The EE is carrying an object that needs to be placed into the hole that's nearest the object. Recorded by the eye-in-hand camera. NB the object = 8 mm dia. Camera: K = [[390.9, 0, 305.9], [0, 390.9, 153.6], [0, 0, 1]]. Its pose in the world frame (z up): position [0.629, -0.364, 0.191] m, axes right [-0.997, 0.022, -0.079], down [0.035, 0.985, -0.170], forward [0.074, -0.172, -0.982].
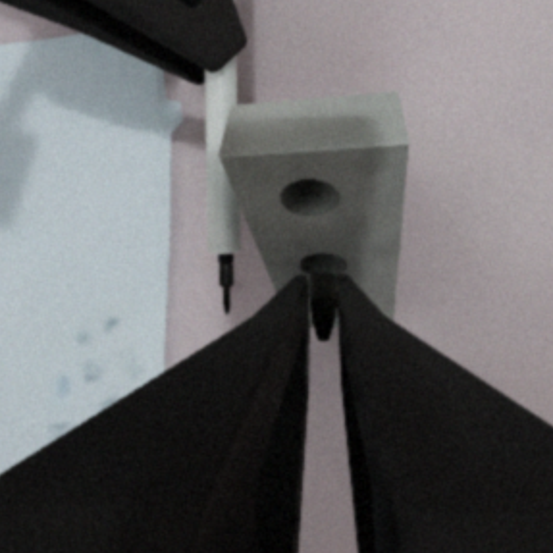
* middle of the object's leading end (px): (323,277)
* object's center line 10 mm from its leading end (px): (323,315)
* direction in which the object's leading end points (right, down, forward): [0.02, -0.78, 0.63]
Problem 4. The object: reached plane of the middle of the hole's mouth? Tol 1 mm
yes
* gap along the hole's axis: 0.9 mm
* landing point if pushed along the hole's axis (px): (323,274)
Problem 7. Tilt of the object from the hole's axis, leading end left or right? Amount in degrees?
0°
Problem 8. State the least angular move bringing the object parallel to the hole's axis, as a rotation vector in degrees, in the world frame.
[5, 0, 0]
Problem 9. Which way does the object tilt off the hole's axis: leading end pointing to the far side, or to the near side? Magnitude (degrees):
5° to the near side
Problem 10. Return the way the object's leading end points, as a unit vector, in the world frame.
[0.00, -0.87, -0.49]
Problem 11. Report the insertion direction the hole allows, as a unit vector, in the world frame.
[0.00, -0.83, -0.56]
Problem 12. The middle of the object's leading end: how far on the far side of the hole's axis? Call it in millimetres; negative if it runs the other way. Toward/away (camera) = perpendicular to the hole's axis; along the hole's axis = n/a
5.2
